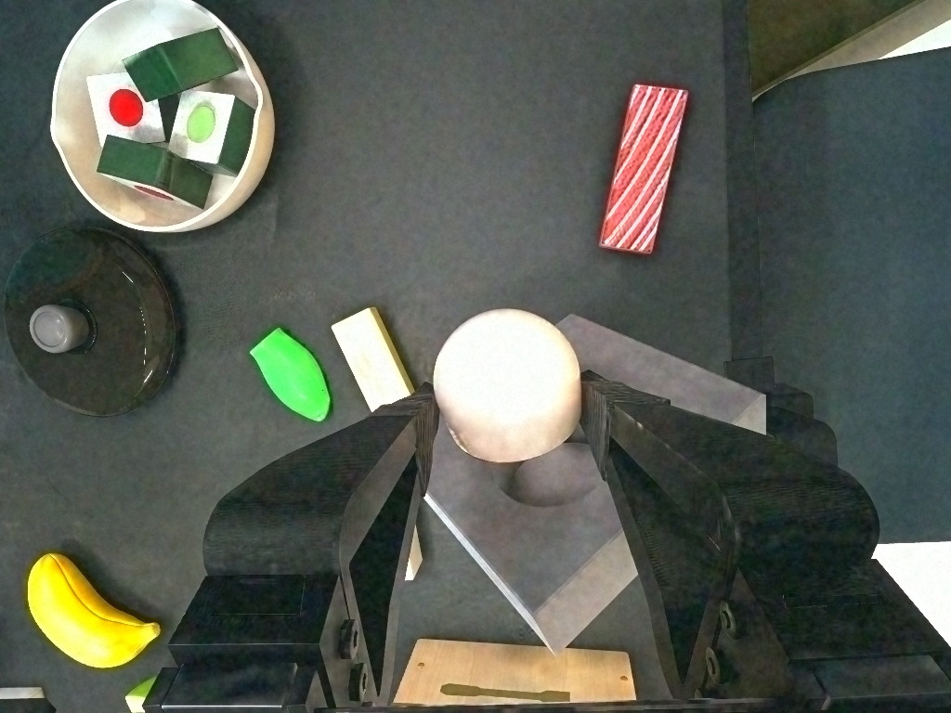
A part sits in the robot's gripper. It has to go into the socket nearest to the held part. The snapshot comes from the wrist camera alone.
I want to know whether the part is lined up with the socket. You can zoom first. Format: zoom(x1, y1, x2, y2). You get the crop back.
zoom(390, 280, 760, 650)
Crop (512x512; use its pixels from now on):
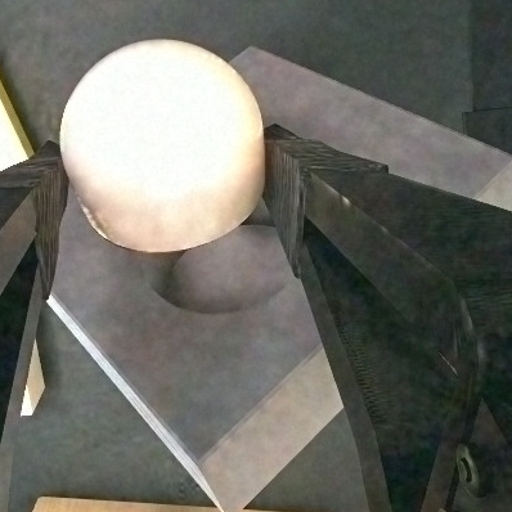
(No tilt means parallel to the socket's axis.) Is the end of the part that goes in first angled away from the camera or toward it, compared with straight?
toward
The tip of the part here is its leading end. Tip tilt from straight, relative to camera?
3° toward the camera.
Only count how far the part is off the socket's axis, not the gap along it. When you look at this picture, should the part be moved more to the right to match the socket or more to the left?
right
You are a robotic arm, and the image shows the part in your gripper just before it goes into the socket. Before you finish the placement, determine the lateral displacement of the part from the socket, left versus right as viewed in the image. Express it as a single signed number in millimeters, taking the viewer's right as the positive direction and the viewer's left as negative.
-6.1 mm
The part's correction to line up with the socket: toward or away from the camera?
Away
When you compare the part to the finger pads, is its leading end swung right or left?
right
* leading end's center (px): [173, 188]
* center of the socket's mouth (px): [223, 239]
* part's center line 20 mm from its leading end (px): [154, 108]
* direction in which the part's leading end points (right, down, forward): [0.22, 0.81, 0.54]
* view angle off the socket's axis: 42 degrees
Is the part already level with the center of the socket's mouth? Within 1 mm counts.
no
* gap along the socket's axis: 29.4 mm
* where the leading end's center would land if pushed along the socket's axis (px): [210, 277]
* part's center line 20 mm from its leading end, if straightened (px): [142, 115]
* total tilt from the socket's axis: 8 degrees
